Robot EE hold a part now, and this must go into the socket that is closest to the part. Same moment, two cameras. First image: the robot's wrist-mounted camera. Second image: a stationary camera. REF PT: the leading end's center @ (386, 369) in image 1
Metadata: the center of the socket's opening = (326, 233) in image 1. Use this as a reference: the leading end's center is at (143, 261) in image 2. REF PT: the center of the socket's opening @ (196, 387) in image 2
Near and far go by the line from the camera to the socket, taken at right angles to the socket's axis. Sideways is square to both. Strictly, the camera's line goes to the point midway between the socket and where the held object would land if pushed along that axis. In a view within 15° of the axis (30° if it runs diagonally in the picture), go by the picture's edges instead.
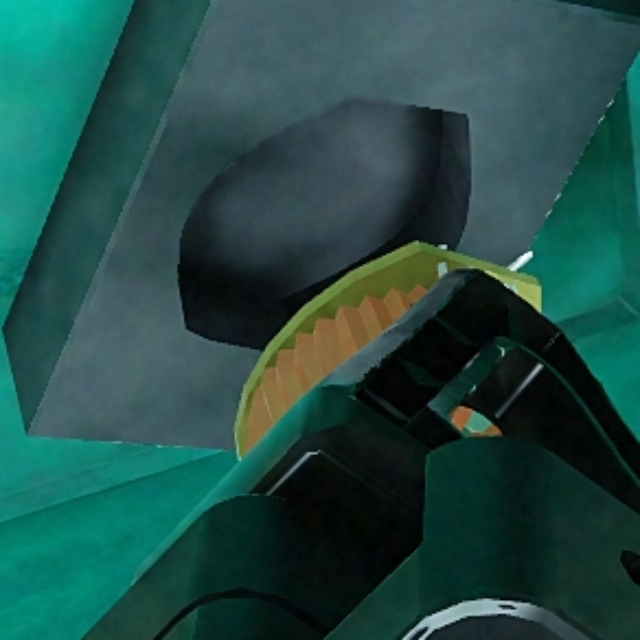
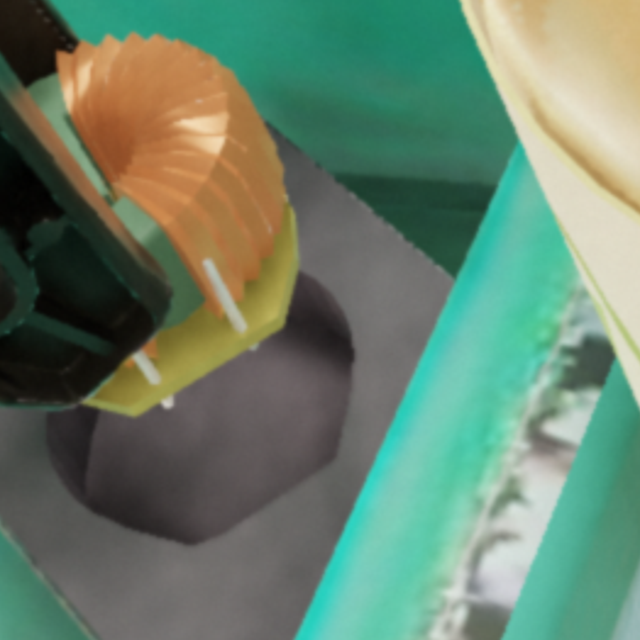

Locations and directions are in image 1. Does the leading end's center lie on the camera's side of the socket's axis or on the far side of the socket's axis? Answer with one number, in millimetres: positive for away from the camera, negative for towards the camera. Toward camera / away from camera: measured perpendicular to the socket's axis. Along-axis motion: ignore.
2

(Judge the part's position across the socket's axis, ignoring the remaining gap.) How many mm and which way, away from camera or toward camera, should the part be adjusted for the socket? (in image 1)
2 mm toward the camera.

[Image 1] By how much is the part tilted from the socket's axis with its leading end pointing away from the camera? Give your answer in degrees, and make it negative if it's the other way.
0
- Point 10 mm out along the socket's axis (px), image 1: (352, 298)
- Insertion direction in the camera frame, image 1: [-0.30, -0.63, 0.72]
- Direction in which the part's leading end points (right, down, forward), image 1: [-0.29, -0.62, 0.73]
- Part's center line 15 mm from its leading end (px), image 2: (75, 152)
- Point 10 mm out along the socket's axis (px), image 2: (156, 323)
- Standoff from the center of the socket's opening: 19 mm
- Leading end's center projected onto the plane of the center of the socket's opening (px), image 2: (219, 383)
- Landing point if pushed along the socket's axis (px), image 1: (336, 245)

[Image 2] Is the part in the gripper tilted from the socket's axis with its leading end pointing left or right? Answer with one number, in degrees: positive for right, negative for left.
0

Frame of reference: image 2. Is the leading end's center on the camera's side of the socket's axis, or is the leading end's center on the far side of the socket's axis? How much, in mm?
Camera's side, 1 mm

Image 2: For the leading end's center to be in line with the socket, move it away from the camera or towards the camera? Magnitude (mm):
Away, 1 mm
